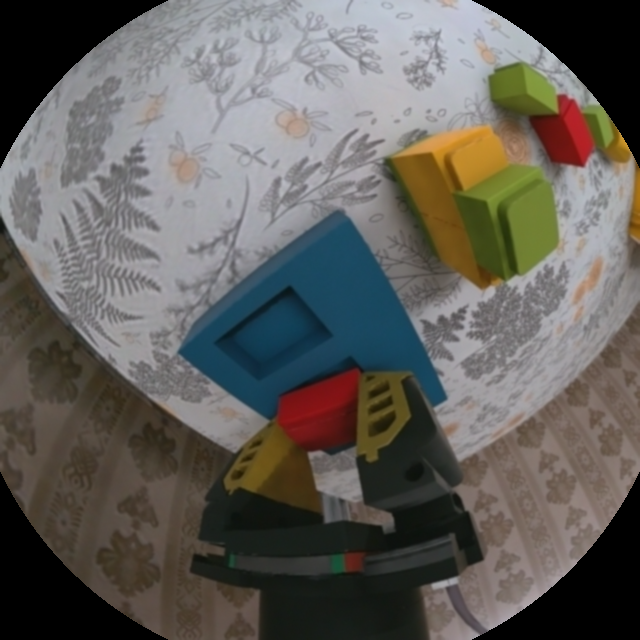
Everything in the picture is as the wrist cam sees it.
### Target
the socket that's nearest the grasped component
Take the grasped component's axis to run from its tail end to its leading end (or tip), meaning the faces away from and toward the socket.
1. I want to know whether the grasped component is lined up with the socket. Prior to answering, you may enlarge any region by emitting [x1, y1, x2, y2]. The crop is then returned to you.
[240, 280, 400, 440]
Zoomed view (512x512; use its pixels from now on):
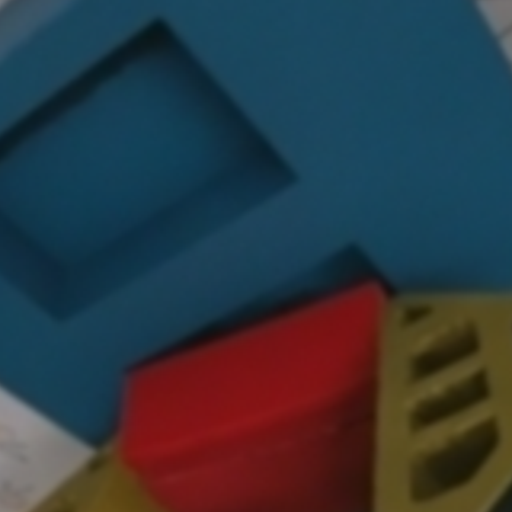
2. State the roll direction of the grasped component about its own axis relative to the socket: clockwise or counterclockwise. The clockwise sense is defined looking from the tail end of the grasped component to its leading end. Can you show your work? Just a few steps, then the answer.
Across its leading end, its midline runs from (173, 420) to (409, 337)
Matched to the socket, that would run from (183, 428) to (401, 327)
So it's rolled about 8° clockwise
Answer: Clockwise
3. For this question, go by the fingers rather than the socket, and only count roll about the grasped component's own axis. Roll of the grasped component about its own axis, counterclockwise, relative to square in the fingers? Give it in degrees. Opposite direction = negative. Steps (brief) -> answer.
Across its leading end, its midline runs from (173, 420) to (409, 337)
Square in the fingers, that would run from (183, 428) to (401, 327)
So it's rolled about 8° clockwise
Answer: -8
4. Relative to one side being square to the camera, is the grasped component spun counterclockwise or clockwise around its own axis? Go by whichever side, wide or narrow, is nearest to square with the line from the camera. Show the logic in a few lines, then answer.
Across its leading end, its midline runs from (173, 420) to (409, 337)
Square to the camera, that would run from (155, 389) to (416, 371)
So it's rolled about 23° counterclockwise
Answer: Counterclockwise
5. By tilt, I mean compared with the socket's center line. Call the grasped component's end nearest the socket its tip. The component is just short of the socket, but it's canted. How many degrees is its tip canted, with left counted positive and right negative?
-4°
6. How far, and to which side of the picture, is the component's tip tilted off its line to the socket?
4° to the right
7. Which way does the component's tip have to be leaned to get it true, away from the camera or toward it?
Toward
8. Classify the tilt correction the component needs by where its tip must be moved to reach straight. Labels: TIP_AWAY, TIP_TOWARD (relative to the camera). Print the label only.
TIP_TOWARD
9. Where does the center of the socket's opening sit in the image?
(285, 359)
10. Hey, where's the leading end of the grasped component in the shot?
(286, 383)
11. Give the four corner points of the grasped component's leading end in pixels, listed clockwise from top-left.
(127, 372), (376, 280), (437, 386), (214, 460)
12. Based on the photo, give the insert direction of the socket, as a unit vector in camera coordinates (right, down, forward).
[-0.09, -0.53, 0.84]
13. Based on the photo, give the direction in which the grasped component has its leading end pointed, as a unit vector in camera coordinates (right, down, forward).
[-0.02, -0.52, 0.85]
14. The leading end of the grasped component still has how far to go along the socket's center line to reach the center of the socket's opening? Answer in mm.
5.4 mm
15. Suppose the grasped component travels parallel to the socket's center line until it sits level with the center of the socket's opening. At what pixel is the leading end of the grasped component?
(282, 360)
